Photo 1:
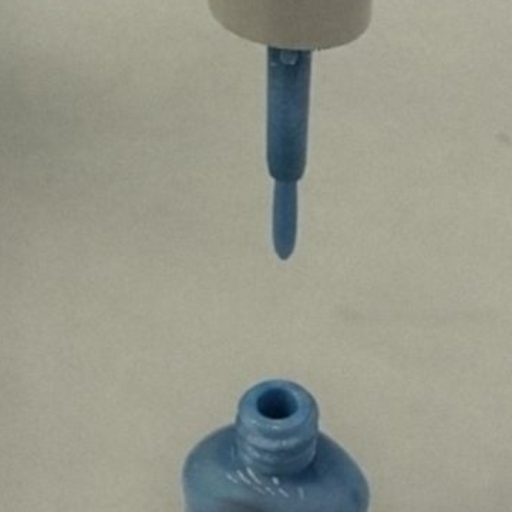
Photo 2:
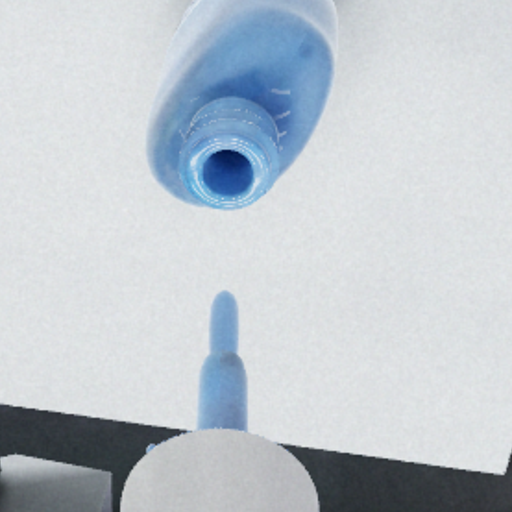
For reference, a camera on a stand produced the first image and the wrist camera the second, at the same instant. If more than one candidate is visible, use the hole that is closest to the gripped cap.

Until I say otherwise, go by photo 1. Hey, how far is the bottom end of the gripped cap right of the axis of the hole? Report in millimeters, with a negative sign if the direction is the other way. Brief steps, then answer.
Leading end at (284, 256), hole at (277, 403)
Gap along the axis ≈ 29.7 mm
Pushed straight in, it lands at (281, 411)
Its miss has a component of 3.9 px right
Scale that way ≈ 6.71 px/mm
Offset = 3.9 / 6.71 = 0.6 mm
Answer: 0.6

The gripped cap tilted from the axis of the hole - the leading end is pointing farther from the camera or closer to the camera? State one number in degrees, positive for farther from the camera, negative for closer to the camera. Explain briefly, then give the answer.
Leading end at (284, 256)
30 mm back along its center line: (289, 46)
If it were straight, that would be at (287, 37)
The difference has a component of 8.1 px closer to the camera
At about 4.27 px/mm, that's 8.1 / 4.27 = 1.9 mm
Its back end leans asin(1.9 / 30) = 4° that way, so its leading end points farther from the camera
Answer: 4

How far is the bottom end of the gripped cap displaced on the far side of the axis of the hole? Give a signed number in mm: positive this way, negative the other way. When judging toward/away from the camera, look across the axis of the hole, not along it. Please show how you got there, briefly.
Photo 1: leading end at (284, 256), hole at (277, 403)
Photo 2: leading end at (224, 295), hole at (227, 173)
Let g be the gap along the axis, d the offset away from photo 1's camera, and s the offset to the right in photo 1
s ≈ 0.6 mm
In photo 1 it looks 18.9 mm out along the axis: 0.68 g + 0.73 d = 18.9
In photo 2 it looks 1.9 mm across the axis (right is positive): -0.99 d + 0.13 s = 1.9
Solving: g = 29.8 mm, d = -1.8 mm
Answer: -1.8
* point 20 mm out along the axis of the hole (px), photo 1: (278, 304)
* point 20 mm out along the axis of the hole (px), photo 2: (214, 251)
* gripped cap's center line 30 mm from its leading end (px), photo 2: (220, 475)
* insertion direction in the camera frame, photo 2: [0.08, -0.46, 0.88]
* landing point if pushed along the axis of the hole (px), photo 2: (242, 173)
